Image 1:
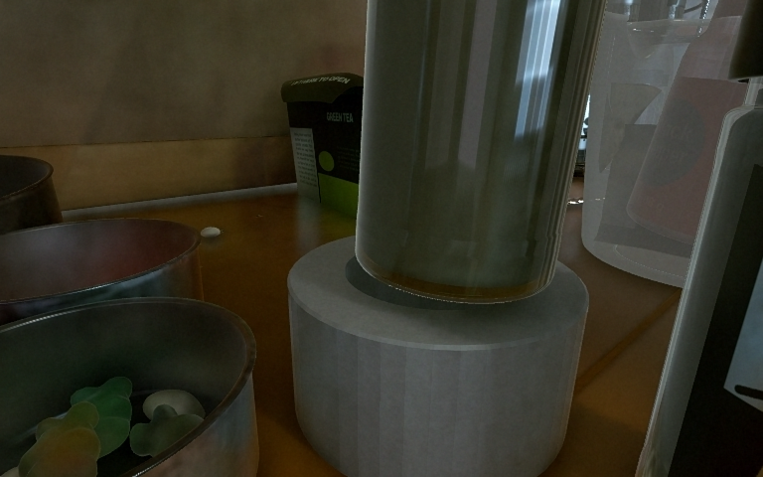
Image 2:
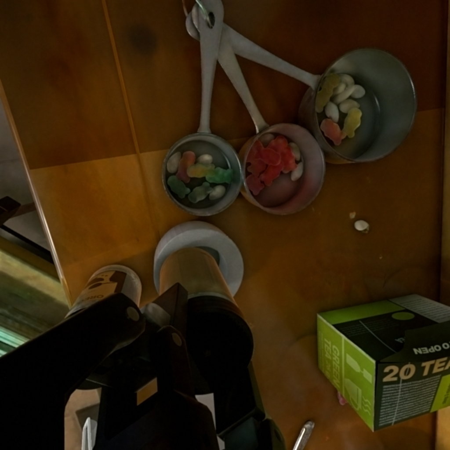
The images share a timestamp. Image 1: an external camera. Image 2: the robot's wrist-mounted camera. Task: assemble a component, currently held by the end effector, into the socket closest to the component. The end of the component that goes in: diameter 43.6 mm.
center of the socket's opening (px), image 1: [432, 269]
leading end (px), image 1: [450, 264]
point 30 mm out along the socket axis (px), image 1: [439, 147]
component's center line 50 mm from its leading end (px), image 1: [479, 21]
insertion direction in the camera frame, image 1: [-0.01, 0.95, 0.30]
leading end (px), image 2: [189, 273]
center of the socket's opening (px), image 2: [200, 273]
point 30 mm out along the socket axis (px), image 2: [207, 288]
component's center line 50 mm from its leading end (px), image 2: [196, 308]
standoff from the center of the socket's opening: 4.8 mm
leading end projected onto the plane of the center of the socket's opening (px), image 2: [188, 271]
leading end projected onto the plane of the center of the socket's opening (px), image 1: [449, 283]
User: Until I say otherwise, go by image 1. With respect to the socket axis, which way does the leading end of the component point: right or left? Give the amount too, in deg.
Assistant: left, 2.9 degrees
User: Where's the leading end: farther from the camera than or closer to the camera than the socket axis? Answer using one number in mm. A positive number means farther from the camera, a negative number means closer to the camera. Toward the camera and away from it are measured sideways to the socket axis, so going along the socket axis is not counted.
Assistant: -8.5
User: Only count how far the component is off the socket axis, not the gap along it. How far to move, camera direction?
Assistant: 8.5 mm away from the camera.
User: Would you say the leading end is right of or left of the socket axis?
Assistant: right
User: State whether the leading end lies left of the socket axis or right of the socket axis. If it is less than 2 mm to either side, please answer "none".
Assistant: right
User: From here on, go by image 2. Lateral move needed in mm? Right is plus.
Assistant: 8.0 mm
